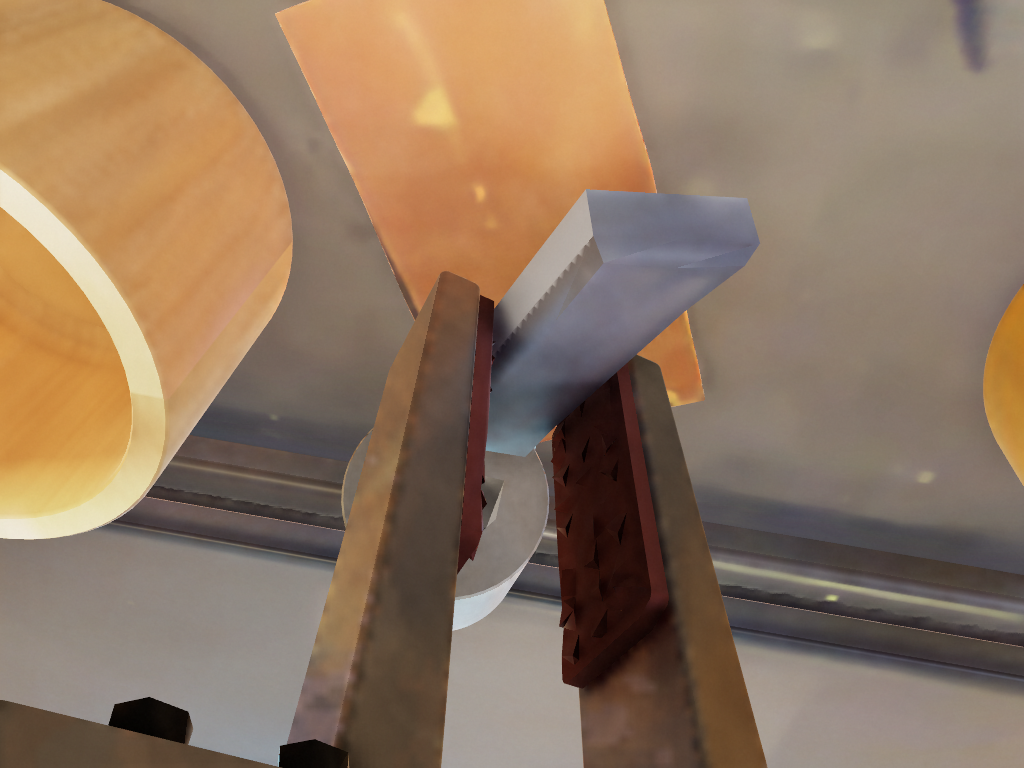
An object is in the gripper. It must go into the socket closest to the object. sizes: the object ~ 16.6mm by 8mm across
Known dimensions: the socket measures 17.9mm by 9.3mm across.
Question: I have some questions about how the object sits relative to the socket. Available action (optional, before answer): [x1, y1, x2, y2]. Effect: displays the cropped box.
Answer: [270, 298, 740, 768]
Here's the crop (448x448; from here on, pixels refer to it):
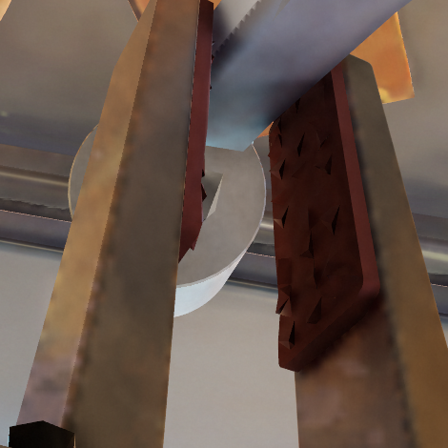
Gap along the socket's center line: 20 mm

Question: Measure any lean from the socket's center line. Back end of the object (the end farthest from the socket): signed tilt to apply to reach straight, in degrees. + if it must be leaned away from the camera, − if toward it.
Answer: -8°

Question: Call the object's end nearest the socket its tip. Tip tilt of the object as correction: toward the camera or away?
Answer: As correction, the tip should be tilted 8° away from the camera.

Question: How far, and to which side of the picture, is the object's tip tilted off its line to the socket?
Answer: 17° to the left

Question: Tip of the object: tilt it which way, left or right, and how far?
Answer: 17° to the right

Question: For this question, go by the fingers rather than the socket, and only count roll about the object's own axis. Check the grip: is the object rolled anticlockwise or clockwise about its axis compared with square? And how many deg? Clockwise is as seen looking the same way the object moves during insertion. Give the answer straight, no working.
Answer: Anticlockwise, 15°
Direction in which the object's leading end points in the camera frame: [-0.43, 0.46, 0.77]
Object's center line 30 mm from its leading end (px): (292, 27)
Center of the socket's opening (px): (169, 186)
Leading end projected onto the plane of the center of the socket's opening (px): (187, 168)

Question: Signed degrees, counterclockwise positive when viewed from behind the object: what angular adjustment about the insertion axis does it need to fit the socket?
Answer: -15

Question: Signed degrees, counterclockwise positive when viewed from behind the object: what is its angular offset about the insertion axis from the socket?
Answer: +15

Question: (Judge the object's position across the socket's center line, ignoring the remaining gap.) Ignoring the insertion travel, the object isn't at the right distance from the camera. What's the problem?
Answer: It's too far from the camera.

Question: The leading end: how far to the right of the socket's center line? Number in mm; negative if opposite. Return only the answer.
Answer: 3

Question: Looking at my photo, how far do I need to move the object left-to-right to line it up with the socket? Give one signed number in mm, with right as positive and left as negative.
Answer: -3 mm
